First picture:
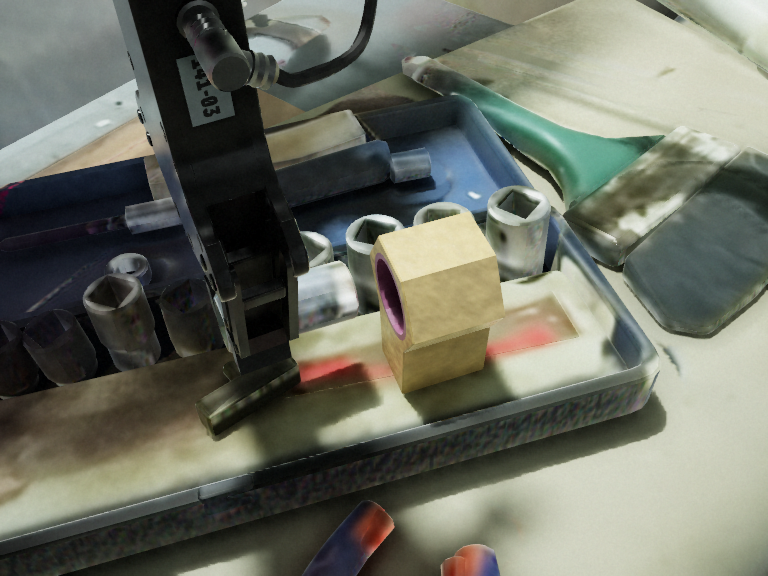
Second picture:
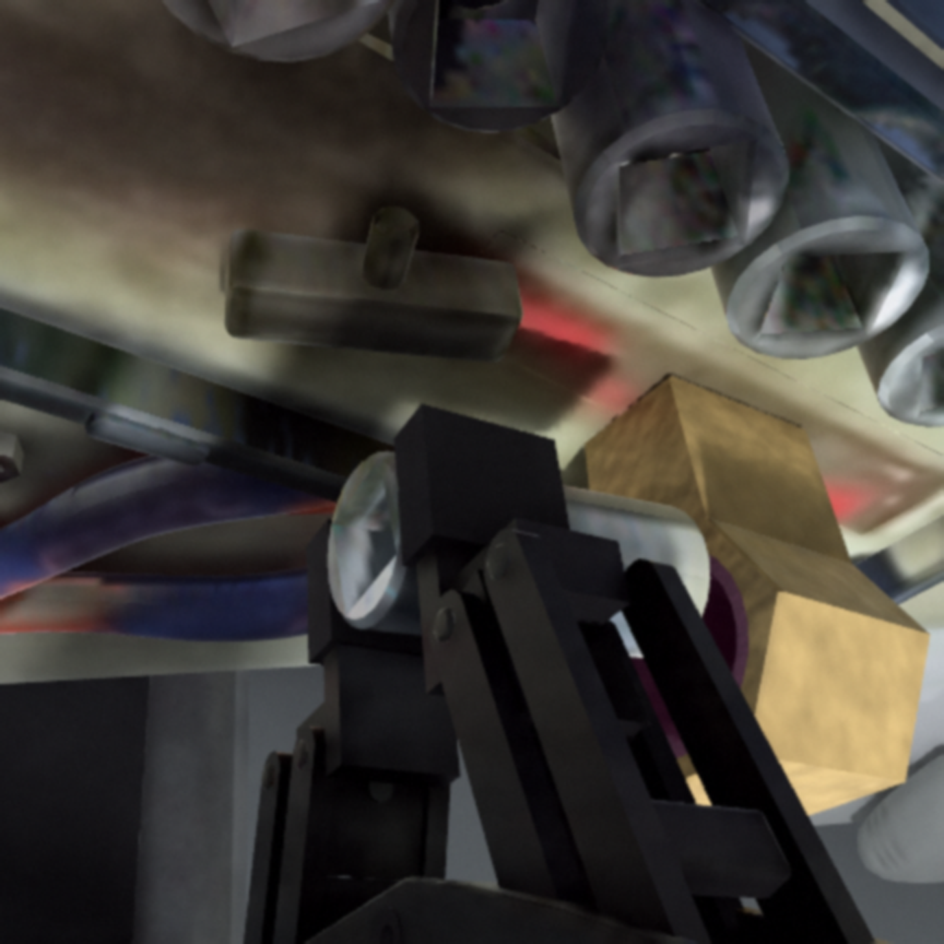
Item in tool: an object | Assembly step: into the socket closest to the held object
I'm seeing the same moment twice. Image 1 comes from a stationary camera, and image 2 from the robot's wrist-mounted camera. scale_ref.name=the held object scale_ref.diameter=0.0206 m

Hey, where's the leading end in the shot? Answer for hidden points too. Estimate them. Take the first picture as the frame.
(348, 288)

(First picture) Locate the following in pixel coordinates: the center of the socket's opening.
(390, 296)

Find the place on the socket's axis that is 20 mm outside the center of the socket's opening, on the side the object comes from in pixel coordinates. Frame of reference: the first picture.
(333, 312)

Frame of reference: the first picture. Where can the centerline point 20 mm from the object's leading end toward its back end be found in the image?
(293, 304)

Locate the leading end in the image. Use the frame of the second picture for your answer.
(660, 581)

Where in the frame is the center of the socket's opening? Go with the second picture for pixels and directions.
(668, 651)

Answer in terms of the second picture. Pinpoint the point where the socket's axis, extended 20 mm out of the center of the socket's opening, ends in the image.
(561, 626)

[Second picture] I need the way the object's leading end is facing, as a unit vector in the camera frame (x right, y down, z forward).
[0.85, 0.16, 0.51]

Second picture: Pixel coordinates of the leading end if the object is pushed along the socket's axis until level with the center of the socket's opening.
(719, 598)

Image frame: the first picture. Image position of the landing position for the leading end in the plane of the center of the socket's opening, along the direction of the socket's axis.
(379, 280)

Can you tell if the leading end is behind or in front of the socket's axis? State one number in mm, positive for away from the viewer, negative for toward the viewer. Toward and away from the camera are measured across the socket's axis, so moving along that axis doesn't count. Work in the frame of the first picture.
10

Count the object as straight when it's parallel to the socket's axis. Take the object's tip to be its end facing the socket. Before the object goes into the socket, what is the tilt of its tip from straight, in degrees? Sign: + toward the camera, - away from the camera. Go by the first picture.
-5°

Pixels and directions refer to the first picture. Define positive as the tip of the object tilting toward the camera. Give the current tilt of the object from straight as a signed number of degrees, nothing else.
-5

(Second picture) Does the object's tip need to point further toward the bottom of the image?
Yes

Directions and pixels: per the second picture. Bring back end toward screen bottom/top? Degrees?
Toward screen top, 5°

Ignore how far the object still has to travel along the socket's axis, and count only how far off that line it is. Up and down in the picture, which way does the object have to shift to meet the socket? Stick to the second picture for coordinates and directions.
Down
